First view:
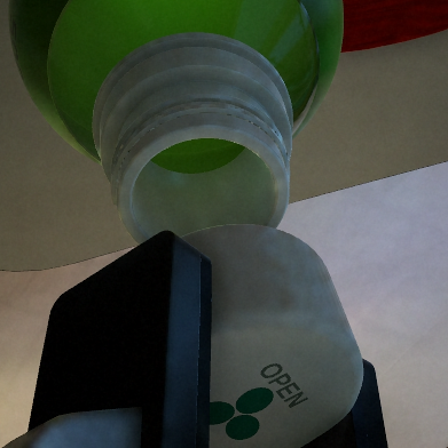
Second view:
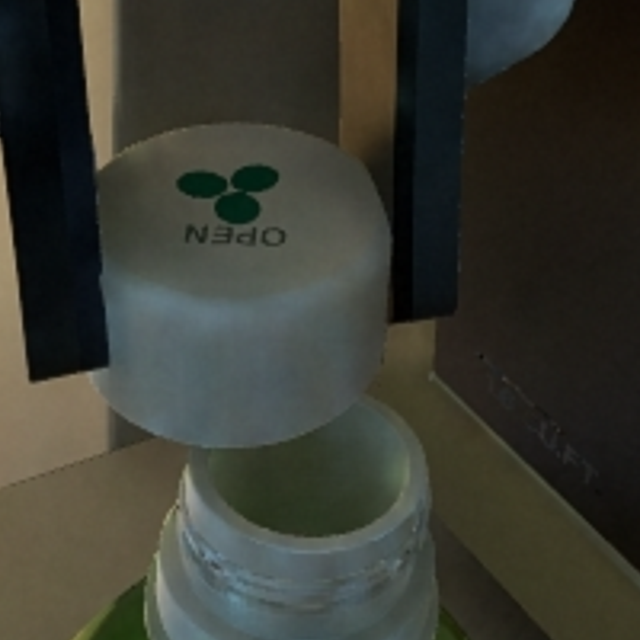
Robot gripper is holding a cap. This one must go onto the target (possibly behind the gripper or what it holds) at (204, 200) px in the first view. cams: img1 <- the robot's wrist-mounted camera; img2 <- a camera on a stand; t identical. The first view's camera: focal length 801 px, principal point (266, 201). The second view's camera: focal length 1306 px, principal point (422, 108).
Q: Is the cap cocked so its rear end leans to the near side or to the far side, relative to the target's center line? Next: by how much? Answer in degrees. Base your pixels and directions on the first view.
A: 1.3° to the far side
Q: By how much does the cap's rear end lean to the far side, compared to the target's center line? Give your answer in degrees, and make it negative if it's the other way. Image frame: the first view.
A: 1.3
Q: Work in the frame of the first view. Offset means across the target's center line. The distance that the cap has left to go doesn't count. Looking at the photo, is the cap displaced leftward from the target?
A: No
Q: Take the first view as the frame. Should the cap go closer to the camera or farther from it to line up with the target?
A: Closer
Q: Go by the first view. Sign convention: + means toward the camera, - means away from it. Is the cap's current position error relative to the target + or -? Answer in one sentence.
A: The error is -.
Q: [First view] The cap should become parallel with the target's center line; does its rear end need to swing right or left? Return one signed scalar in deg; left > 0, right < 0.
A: 4.0
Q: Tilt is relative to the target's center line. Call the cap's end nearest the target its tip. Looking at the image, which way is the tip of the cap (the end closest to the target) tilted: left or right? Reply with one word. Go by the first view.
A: left
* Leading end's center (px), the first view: (224, 304)
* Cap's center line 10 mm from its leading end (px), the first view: (237, 358)
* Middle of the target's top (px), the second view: (309, 458)
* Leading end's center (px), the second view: (235, 341)
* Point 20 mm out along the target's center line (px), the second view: (327, 305)
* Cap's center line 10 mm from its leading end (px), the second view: (236, 264)
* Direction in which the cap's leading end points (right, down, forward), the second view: [-0.08, 0.84, 0.53]
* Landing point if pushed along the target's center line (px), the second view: (228, 433)
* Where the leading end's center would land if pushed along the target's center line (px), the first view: (216, 247)
